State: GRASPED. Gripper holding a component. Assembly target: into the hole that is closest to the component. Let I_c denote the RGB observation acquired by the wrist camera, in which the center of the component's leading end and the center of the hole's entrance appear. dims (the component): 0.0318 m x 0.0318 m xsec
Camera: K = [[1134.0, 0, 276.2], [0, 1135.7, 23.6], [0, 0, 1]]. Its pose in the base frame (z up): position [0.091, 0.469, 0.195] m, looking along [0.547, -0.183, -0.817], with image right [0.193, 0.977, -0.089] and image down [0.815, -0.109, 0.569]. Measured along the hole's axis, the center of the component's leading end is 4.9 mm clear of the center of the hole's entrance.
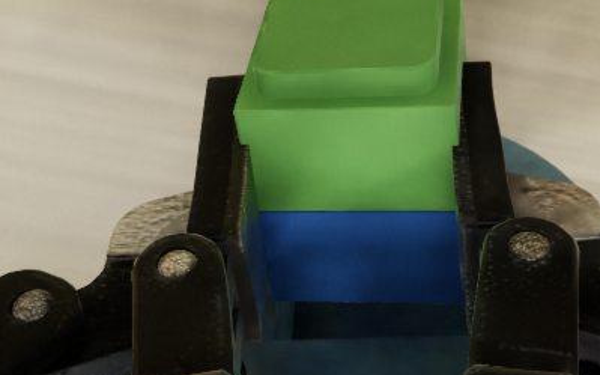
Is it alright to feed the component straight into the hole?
No. Tilt the component's tail end 2° to the near side, pivoting on its leading end. Twist it 4° counterclockwise, as seen from its tail end. Shift the component 2 mm left and 2 mm to the near side. Then push it straight in.
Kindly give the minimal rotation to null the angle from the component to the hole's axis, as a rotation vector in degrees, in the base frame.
[0, 2, -1]
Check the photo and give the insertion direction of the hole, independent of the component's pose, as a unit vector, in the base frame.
[1.00, -0.06, 0.00]
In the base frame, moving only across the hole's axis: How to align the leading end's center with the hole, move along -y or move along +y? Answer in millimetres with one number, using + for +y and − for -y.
-1
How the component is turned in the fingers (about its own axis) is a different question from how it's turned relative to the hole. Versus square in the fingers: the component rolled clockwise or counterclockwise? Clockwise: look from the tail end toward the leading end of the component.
clockwise
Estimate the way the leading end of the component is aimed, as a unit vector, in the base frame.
[1.00, -0.04, 0.04]
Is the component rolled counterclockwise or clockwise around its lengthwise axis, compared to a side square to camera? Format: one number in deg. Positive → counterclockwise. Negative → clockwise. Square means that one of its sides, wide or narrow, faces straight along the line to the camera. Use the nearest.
-10
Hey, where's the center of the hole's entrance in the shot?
[373, 262]
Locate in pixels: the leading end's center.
[379, 233]
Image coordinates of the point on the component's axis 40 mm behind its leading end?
[352, 36]
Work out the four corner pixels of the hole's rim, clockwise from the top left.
[286, 200], [463, 192], [475, 334], [272, 340]
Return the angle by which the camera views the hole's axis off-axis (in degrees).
44°
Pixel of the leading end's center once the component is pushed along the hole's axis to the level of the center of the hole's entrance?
[381, 254]
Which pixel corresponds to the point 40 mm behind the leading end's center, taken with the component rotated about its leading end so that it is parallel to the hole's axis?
[356, 42]
